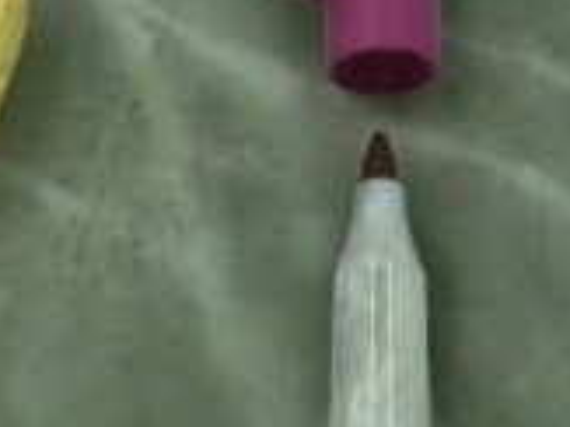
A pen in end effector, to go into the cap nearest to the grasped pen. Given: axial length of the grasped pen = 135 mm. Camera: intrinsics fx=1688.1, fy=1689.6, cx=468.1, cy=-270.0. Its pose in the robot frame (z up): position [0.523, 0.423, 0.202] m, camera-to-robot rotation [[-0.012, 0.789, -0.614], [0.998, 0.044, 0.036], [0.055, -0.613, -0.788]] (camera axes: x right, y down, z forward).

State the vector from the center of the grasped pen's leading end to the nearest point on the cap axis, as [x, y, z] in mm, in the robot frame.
[0.0, 0.4, 1.6]
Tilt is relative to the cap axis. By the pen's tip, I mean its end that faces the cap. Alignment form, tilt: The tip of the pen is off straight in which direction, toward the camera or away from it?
The tip is off straight by 3.4° away from the camera.
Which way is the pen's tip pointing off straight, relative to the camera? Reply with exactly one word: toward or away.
away
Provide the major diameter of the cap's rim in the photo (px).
98 px
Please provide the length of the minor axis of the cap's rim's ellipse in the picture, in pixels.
44 px
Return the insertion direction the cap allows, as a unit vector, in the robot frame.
[-1.00, -0.06, 0.00]
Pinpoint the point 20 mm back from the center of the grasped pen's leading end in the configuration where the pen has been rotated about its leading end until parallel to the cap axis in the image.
[382, 350]
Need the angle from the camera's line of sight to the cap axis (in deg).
63.8°
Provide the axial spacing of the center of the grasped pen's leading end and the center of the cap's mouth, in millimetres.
5.5 mm
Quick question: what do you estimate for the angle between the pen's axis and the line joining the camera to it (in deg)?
62.4°
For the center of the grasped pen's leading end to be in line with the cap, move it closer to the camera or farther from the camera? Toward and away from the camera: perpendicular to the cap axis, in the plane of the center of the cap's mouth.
Closer
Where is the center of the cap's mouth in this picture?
[383, 72]
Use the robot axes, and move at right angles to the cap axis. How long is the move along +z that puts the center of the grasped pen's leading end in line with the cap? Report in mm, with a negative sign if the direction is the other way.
1.6
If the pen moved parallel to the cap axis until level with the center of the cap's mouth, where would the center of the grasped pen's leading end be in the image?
[378, 79]
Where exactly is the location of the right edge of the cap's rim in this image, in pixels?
[432, 71]
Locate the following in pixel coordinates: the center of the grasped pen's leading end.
[379, 133]
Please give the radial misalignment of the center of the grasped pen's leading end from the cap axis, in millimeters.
1.6 mm
